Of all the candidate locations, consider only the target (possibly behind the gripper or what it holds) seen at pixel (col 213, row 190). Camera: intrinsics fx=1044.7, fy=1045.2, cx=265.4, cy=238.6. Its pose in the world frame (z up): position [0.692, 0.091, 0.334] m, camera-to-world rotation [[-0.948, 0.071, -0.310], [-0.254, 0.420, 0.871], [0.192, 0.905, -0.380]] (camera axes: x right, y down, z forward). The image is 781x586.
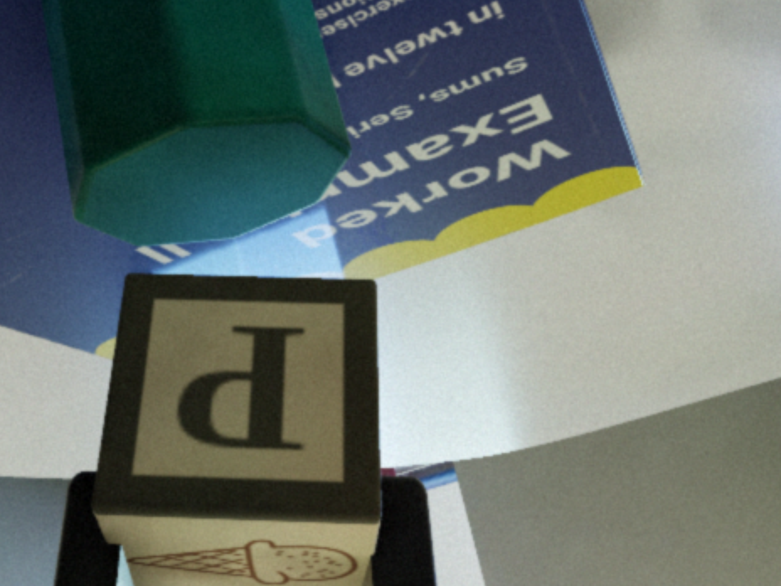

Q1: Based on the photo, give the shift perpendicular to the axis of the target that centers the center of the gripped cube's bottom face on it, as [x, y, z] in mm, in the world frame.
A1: [-1.2, 8.6, 0.0]
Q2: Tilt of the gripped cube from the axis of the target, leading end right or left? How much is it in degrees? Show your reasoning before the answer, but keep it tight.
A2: Leading end at [254, 341]
20 mm back along its center line: [245, 492]
If it were straight, that would be at [285, 499]
The difference has a component of 37.8 px left
At about 8.52 px/mm, that's 37.8 / 8.52 = 4.4 mm
Its back end leans asin(4.4 / 20) = 13° that way, so its leading end points right
Answer: Right, 13°
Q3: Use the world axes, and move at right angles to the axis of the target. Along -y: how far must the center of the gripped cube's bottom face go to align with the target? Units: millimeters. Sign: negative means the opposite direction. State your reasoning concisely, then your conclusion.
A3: Move right ≈ -1.4 mm, along [-0.95, -0.30, 0.00]
Move farther from the camera ≈ 8.5 mm, along [-0.30, 0.95, 0.00]
y: -1.4 × -0.3 + 8.5 × 0.95 = 8.5 mm
Answer: -8.5
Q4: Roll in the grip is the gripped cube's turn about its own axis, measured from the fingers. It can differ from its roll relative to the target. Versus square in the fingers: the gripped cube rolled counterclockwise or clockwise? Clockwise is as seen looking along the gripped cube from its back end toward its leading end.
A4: Counterclockwise
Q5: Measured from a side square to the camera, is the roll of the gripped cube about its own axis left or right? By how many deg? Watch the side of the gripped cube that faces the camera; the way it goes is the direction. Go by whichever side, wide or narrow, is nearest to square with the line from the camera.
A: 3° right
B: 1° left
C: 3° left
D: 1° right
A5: C
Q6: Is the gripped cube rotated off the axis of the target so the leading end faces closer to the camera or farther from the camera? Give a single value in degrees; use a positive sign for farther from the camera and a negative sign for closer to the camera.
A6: 14
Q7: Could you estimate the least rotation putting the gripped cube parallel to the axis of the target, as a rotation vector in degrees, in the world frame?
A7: [-9, -16, 0]
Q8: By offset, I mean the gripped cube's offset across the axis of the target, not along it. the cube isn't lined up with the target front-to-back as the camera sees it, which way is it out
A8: forward, toward the camera
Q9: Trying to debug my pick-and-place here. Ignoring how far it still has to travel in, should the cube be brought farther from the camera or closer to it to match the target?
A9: Farther
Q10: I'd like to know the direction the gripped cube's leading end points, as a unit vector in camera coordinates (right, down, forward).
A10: [0.04, -0.81, 0.58]
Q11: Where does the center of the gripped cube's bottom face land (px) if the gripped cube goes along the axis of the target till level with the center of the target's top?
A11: [218, 161]
